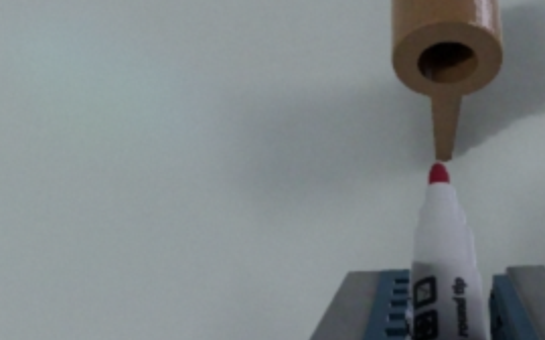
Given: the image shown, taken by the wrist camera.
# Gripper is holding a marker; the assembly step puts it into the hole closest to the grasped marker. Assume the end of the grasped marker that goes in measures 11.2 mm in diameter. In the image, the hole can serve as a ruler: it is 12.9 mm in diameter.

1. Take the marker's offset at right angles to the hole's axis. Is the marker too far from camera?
No

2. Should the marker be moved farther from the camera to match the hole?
Yes

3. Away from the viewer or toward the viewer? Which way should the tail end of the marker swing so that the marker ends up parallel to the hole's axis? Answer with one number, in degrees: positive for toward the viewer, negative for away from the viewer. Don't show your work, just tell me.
-16

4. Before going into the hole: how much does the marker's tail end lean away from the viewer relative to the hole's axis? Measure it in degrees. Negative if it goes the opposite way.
-16

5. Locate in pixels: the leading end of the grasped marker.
(438,164)

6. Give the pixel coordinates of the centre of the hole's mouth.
(447,63)

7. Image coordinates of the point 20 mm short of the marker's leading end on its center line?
(442,246)

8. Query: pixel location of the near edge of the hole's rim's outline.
(447,41)

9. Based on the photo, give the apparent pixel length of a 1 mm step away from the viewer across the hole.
3.2

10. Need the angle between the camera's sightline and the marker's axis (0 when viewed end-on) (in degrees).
45

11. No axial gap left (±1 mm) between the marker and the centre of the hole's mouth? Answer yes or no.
no

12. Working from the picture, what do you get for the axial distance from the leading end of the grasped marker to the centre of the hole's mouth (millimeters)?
24

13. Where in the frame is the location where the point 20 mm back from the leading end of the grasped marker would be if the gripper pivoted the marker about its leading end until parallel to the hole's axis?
(442,260)

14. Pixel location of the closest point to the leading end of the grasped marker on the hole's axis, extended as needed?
(453,167)

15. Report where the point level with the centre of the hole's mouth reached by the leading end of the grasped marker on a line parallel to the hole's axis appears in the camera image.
(433,59)
